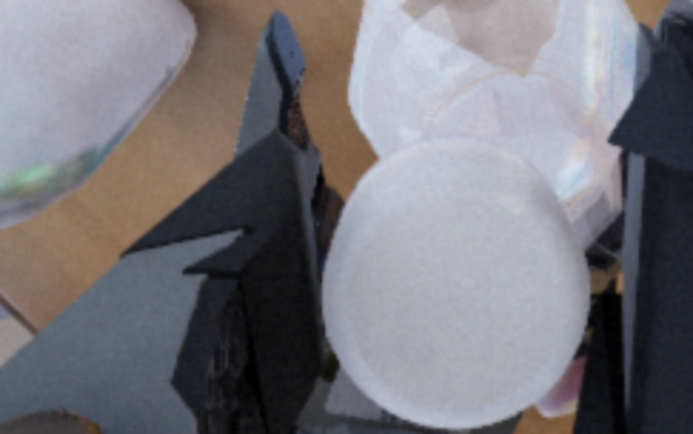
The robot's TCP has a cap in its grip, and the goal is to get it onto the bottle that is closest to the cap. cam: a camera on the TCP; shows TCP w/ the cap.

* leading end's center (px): (453, 247)
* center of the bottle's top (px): (543, 194)
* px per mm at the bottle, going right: 6.9
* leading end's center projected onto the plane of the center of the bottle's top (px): (450, 201)
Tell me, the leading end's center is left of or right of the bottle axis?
left
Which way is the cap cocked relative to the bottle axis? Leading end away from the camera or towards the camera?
away
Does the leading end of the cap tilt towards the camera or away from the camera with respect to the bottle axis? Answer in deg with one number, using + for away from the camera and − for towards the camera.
18
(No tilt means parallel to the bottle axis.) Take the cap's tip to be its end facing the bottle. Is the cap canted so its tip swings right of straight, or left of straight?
Left
